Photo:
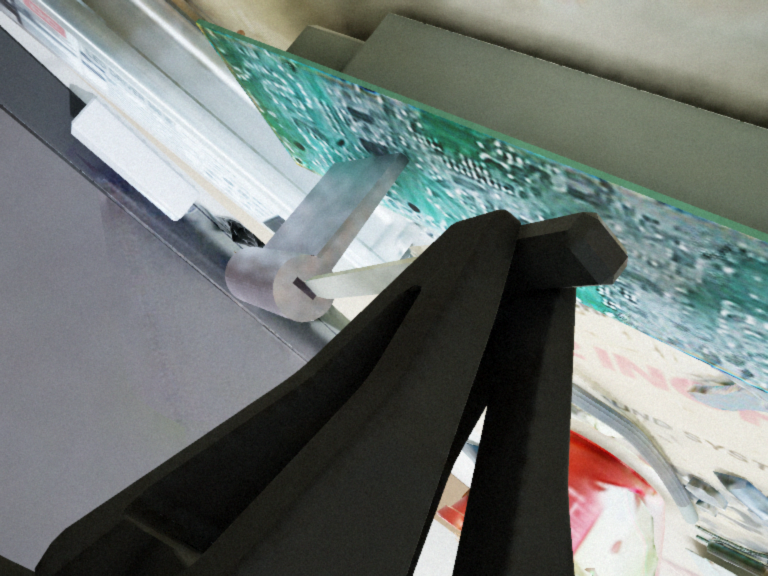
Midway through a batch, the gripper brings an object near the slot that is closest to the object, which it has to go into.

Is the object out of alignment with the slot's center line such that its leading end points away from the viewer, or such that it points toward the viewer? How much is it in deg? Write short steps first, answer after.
Leading end at (311, 289)
50 mm back along its center line: (392, 277)
If it were straight, that would be at (399, 311)
The difference has a component of 14.5 px toward the viewer
At about 4.56 px/mm, that's 14.5 / 4.56 = 3.2 mm
Its rear end leans asin(3.2 / 50) = 4° that way, so its leading end points away from the viewer
Answer: Away, 4 degrees
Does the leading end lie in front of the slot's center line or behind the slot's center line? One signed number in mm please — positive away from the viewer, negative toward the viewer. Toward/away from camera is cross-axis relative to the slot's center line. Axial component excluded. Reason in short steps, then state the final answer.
Leading end at (311, 289), slot at (305, 288)
Gap along the axis ≈ 3.2 mm
Pushed straight in, it lands at (307, 288)
Its miss has a component of 1.6 px away from the viewer
Scale that way ≈ 3.64 px/mm
Offset = 1.6 / 3.64 = 0.4 mm
Answer: +0.4
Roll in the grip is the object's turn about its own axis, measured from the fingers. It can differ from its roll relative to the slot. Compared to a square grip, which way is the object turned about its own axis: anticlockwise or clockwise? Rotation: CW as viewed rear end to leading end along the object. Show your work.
Across its leading end, its midline runs from (303, 281) to (318, 296)
Square in the fingers, that would run from (302, 283) to (319, 295)
So it's rolled about 11° clockwise
Answer: Clockwise
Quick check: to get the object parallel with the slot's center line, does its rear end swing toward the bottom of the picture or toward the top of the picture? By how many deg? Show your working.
Leading end at (311, 289)
50 mm back along its center line: (392, 277)
If it were straight, that would be at (399, 311)
The difference has a component of 31.2 px toward the top of the picture
At about 5.12 px/mm, that's 31.2 / 5.12 = 6.1 mm
Its rear end leans asin(6.1 / 50) = 7° that way, so its leading end points toward the bottom of the picture
Answer: Down, 7 degrees
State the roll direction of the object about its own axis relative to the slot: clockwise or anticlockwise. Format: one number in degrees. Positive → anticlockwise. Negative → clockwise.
-7
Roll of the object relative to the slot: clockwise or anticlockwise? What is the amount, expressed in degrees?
Clockwise, 7 degrees
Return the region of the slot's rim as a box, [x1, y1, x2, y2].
[292, 276, 317, 300]
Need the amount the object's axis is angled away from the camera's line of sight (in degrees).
18 degrees
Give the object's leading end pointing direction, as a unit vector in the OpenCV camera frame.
[-0.40, 0.05, 0.91]
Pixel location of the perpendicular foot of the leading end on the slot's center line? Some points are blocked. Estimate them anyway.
(309, 289)
